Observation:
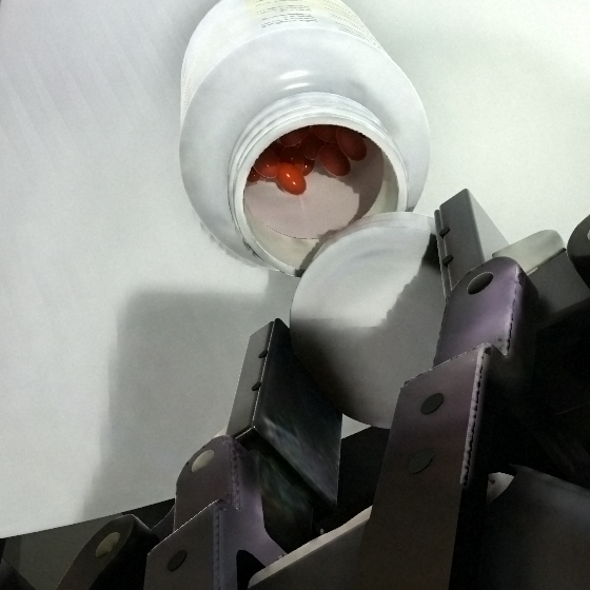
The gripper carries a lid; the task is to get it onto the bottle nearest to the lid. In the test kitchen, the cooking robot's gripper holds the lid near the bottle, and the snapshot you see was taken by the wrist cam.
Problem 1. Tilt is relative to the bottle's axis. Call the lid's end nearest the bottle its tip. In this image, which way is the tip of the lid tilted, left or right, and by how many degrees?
Right, 14 degrees

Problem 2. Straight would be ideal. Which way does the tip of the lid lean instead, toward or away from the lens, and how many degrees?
Away from the lens, 15°

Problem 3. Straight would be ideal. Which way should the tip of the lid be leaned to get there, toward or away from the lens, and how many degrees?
Toward the lens, 15°

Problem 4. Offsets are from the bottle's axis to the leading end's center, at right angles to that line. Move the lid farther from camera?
No

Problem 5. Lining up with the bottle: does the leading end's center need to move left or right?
Left

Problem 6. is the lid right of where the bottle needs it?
yes

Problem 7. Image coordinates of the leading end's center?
[401, 312]

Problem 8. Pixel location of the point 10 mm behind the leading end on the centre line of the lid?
[394, 329]

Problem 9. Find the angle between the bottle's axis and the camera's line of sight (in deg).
22°

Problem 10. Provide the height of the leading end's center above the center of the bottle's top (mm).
18.1 mm

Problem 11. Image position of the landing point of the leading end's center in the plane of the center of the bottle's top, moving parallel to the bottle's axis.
[384, 272]

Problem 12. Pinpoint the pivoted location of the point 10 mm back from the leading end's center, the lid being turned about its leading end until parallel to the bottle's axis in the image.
[411, 338]
